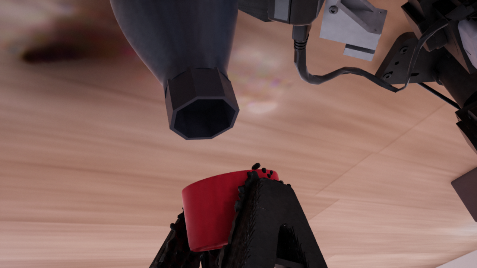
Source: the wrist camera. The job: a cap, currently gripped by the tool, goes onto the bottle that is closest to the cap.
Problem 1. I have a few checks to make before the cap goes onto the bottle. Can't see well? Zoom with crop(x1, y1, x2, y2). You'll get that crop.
crop(130, 90, 300, 260)
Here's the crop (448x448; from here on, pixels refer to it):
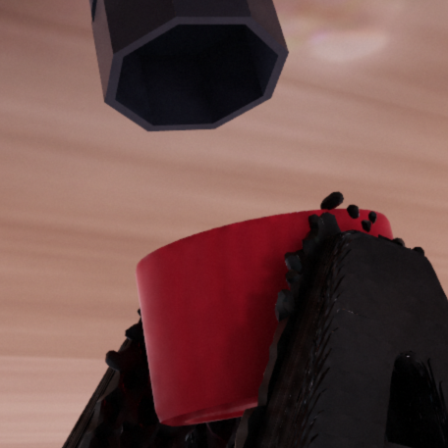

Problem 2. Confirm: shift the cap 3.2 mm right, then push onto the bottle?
No. That move goes the wrong way. Tilt the cap's rear end 3° right and 16° toward the camera, pivoting on its leading end. Move the cap 3.2 mm left. Then slide it straight on.
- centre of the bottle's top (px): (196, 77)
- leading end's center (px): (262, 245)
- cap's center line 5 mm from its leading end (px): (270, 284)
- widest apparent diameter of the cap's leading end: 258 px
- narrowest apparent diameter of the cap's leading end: 53 px
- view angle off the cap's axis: 78°
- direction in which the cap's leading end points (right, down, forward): [-0.19, -0.93, 0.32]
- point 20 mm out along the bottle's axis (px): (224, 196)
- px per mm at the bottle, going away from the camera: 4.4
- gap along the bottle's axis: 28.1 mm
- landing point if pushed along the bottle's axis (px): (219, 73)
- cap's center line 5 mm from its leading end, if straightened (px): (271, 280)
